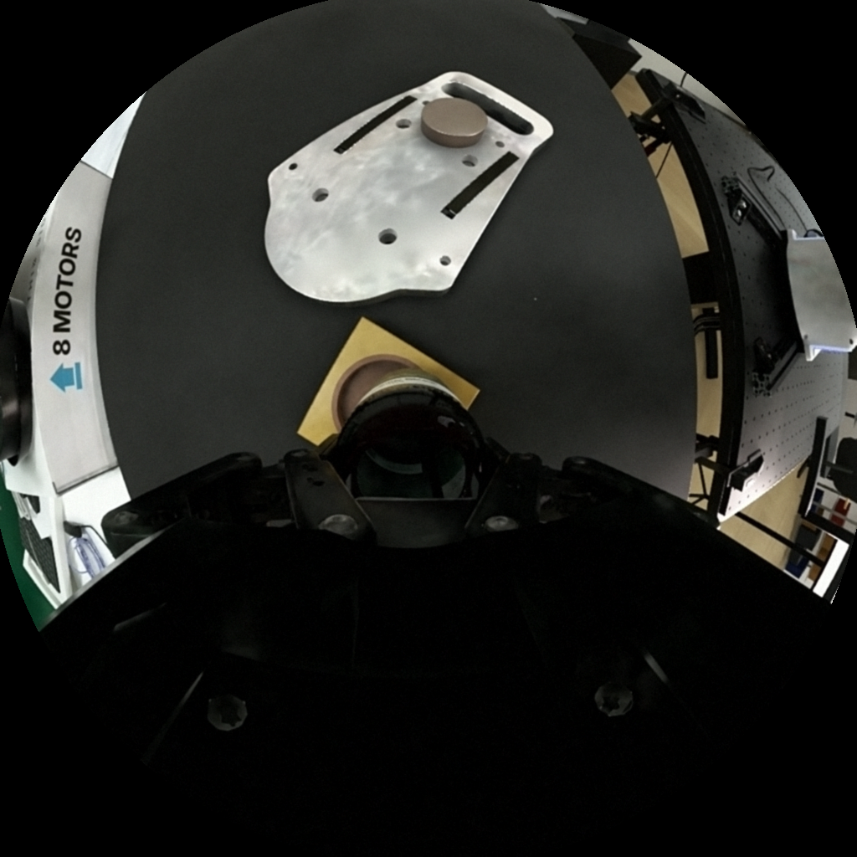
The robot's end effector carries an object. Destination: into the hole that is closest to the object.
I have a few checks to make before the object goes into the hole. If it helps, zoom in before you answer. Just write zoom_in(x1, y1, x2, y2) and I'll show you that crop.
zoom_in(270, 290, 540, 560)
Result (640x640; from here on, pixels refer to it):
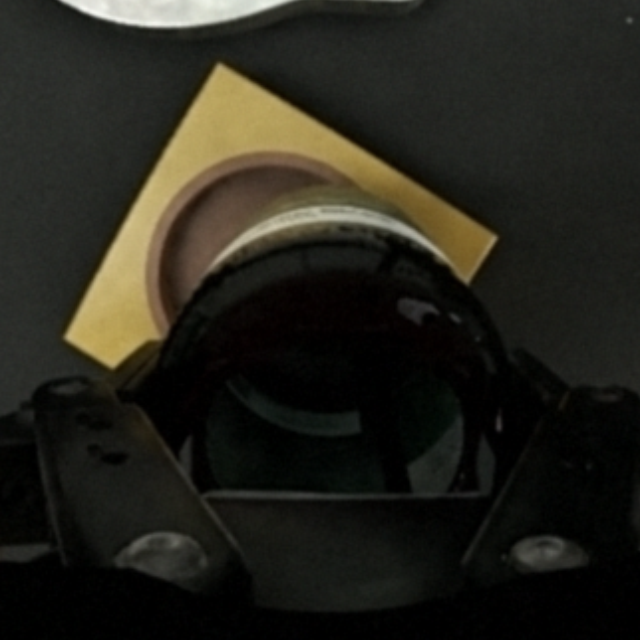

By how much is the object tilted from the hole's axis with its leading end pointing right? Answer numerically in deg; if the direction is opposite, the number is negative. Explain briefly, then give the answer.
Leading end at (329,295)
50 mm back along its center line: (331,350)
If it were straight, that would be at (329,332)
The difference has a component of 1.3 px right
At about 4.59 px/mm, that's 1.3 / 4.59 = 0.3 mm
Its rear end leans asin(0.3 / 50) = 0° that way
Answer: 0

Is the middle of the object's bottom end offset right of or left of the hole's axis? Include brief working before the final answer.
Leading end at (329,295), hole at (270,280)
Gap along the axis ≈ 4.6 mm
Pushed straight in, it lands at (329,292)
Its miss has a component of 58.8 px right
Scale that way ≈ 3.43 px/mm
Offset = 58.8 / 3.43 = 17.1 mm
Answer: right

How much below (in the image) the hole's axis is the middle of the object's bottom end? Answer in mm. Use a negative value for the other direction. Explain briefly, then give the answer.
Leading end at (329,295), hole at (270,280)
Gap along the axis ≈ 4.6 mm
Pushed straight in, it lands at (329,292)
Its miss has a component of 12.8 px down in the image
Scale that way ≈ 3.4 px/mm
Offset = 12.8 / 3.4 = 3.8 mm
Answer: 3.8

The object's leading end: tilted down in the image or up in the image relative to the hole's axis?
up

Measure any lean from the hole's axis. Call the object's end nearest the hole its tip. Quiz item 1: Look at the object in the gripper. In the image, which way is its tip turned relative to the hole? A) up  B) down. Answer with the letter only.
A

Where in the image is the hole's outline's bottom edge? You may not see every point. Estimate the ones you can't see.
(273,391)

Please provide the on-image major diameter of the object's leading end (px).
211

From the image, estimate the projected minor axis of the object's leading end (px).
203

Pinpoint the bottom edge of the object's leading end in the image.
(330,393)

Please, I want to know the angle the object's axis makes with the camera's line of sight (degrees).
14

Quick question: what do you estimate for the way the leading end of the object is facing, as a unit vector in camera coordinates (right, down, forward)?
[-0.07, -0.29, 0.96]

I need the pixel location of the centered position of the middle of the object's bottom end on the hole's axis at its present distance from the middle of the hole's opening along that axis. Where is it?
(269,282)

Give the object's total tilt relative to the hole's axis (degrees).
5
